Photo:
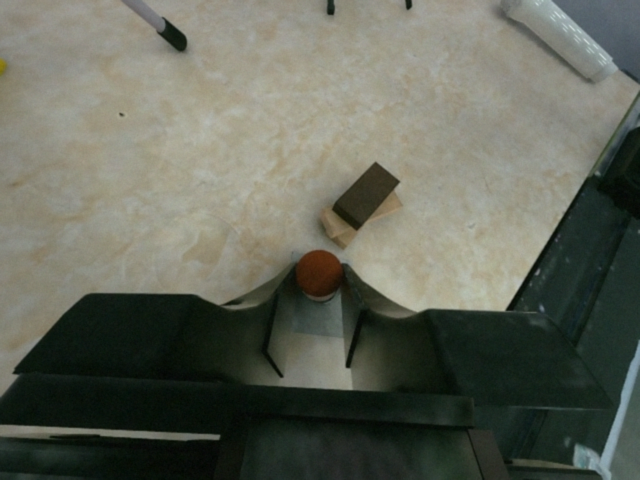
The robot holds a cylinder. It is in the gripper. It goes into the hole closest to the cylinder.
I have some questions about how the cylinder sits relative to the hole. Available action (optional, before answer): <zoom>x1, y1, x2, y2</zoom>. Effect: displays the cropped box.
<zoom>270, 230, 370, 330</zoom>
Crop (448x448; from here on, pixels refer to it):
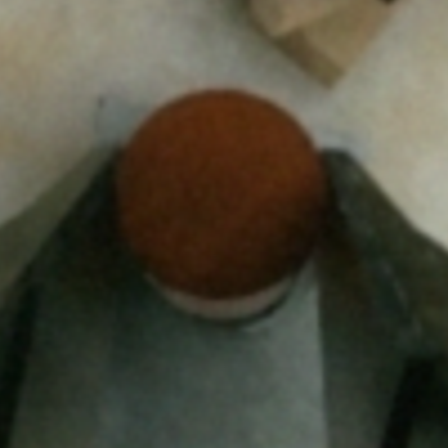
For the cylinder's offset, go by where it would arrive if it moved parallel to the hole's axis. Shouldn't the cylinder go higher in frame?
No
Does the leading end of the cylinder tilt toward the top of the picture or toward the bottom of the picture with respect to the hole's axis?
down
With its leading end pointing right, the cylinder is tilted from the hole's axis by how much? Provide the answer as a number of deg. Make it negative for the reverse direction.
9
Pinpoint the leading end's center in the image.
(222, 227)
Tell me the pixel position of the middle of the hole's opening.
(239, 239)
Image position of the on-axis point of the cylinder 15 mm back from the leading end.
(221, 209)
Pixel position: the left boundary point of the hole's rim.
(152, 238)
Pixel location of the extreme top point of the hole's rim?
(238, 153)
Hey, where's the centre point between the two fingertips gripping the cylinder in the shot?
(223, 139)
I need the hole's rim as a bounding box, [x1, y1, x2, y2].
[152, 153, 323, 330]
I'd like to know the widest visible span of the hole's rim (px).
178
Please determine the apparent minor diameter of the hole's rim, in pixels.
170
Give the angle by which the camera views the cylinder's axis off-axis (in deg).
10
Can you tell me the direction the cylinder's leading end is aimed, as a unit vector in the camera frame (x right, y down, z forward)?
[0.01, 0.37, 0.93]
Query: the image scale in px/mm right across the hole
5.6
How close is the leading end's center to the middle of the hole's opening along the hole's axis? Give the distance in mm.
Can't tell exactly when looking along the axis: probably 2 to 19 mm. A look from the side would settle it.
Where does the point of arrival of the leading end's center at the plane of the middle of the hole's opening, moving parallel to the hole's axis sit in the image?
(215, 232)
